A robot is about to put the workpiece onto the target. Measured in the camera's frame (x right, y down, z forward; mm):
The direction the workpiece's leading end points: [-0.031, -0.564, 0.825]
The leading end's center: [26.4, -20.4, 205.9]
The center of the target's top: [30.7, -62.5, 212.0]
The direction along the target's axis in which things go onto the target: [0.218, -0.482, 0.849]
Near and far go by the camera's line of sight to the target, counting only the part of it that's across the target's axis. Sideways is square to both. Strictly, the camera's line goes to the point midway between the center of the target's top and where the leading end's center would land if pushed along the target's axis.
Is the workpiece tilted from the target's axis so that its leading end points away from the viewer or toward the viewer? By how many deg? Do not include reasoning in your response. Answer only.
1 degree toward
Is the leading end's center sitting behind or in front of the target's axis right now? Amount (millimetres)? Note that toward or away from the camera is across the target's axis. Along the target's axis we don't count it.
32.3 mm behind
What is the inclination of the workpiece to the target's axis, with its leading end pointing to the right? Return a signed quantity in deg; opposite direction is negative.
-15
